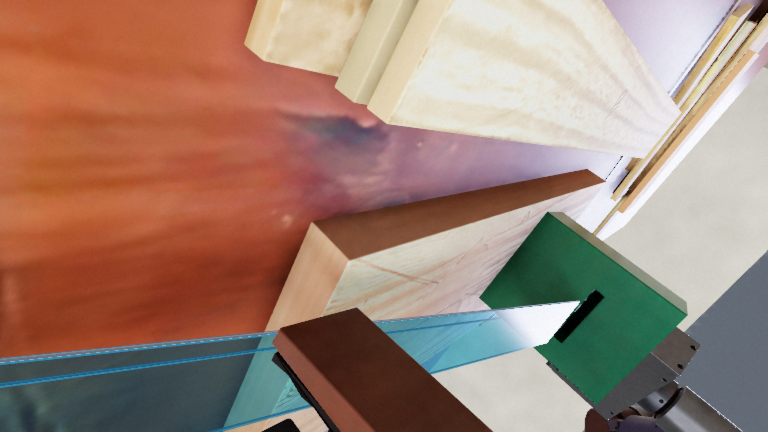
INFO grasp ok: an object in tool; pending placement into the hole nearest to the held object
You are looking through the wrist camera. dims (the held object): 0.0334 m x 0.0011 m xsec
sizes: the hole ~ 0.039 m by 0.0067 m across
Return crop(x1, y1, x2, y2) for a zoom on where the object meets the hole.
crop(470, 240, 650, 420)
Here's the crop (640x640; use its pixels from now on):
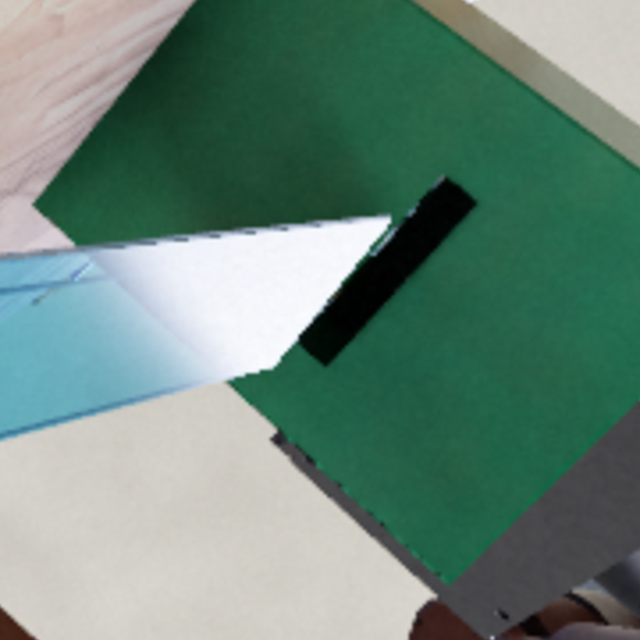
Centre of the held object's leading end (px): (330, 291)
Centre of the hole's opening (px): (383, 272)
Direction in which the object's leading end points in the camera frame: [0.65, 0.11, 0.75]
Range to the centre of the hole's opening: 29.8 cm
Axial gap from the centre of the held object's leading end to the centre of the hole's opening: 2.5 mm
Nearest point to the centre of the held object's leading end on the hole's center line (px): (380, 275)
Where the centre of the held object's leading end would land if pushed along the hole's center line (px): (333, 288)
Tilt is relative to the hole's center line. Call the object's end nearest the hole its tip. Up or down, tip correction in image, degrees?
Up 6.3°
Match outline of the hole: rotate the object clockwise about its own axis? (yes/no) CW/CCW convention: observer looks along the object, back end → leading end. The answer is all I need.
Yes
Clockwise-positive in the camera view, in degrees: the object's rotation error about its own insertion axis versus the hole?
-2.9°
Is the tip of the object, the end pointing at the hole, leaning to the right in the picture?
Yes
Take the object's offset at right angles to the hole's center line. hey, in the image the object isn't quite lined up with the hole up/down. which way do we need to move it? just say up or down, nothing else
up
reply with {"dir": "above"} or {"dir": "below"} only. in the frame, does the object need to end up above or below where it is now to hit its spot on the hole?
{"dir": "above"}
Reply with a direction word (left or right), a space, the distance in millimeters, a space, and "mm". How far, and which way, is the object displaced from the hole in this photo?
left 8.0 mm
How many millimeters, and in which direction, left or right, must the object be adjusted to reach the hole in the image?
8.0 mm, right
